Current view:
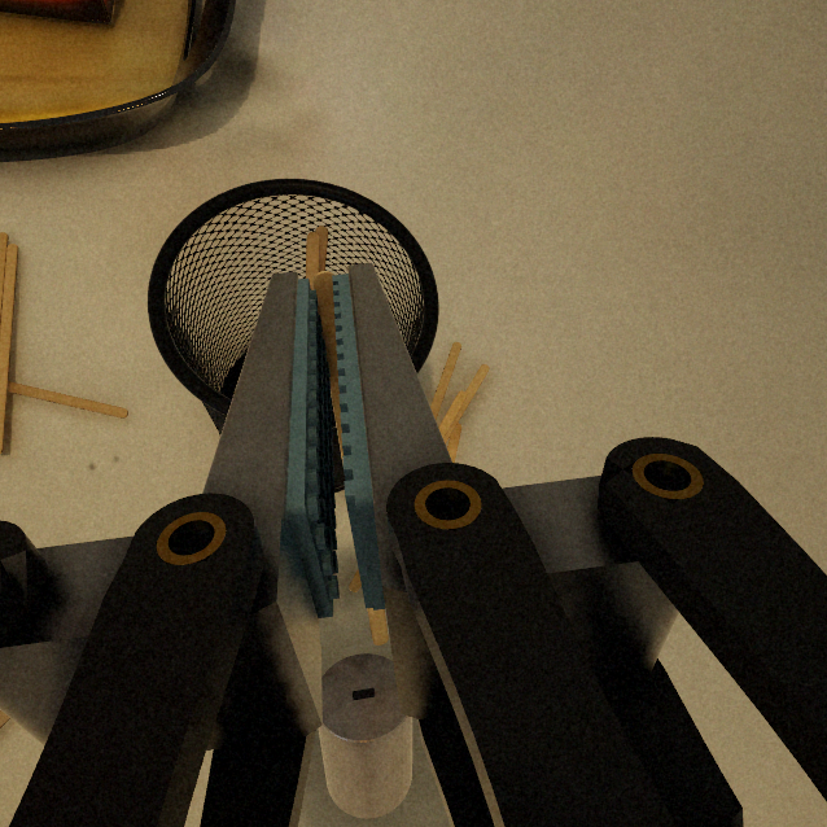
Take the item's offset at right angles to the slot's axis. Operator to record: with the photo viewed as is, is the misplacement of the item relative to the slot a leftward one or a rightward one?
Rightward
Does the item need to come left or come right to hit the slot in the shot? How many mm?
Left, 6 mm
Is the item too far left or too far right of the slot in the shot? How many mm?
Right, 6 mm
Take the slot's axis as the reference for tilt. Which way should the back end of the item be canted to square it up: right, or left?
It should be canted right.
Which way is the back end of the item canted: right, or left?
It's canted left.
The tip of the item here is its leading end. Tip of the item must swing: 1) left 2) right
1
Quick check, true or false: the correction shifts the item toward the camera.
True
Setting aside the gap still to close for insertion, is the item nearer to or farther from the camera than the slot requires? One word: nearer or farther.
farther
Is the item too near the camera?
No
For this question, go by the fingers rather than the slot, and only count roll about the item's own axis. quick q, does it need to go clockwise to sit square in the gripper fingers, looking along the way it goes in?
yes
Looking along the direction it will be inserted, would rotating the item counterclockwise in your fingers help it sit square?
No
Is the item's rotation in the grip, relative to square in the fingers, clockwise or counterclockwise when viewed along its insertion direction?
Counterclockwise
